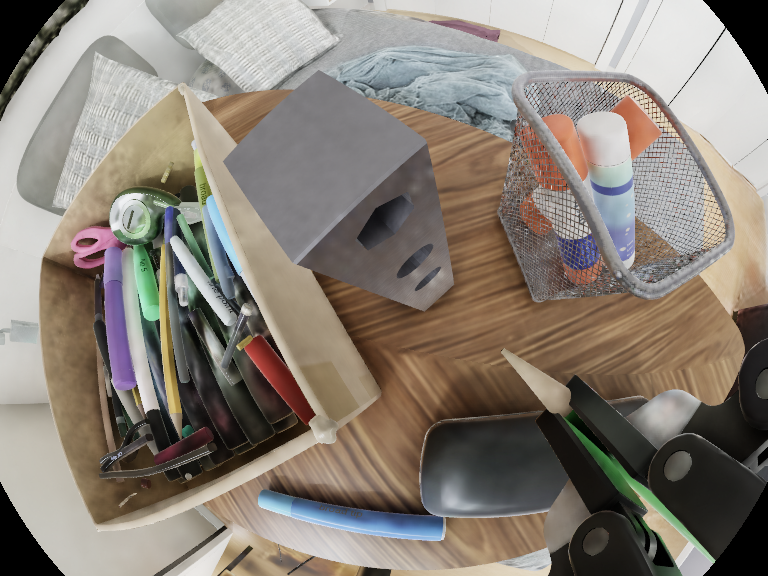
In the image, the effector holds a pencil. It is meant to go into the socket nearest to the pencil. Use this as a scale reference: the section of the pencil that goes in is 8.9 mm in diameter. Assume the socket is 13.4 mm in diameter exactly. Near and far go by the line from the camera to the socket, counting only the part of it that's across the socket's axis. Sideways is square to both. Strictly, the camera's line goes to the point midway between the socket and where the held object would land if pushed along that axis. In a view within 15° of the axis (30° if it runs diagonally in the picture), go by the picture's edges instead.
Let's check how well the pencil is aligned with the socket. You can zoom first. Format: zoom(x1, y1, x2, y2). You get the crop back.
zoom(310, 180, 590, 460)
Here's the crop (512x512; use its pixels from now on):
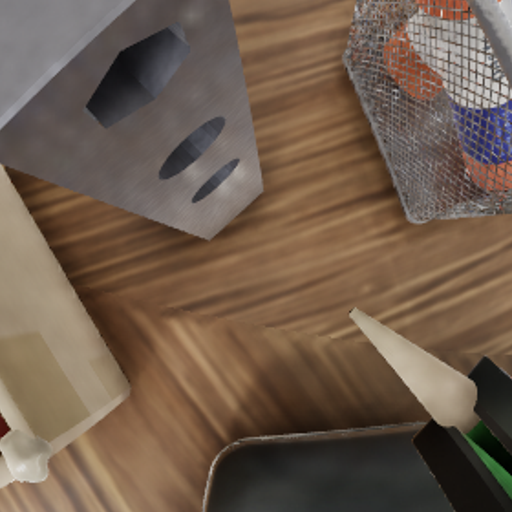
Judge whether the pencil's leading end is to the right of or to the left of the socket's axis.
Right
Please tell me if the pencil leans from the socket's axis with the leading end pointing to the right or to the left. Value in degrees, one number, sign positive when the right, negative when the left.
-8
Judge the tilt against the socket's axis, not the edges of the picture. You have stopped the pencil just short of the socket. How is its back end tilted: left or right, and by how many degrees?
Right, 8°
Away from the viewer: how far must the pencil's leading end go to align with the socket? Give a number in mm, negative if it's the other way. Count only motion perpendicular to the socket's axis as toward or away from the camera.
-1
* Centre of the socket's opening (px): [192, 148]
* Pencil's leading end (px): [351, 310]
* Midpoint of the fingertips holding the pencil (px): [483, 423]
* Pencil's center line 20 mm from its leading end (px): [447, 395]
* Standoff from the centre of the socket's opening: 33 mm
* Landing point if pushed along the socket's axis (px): [199, 143]
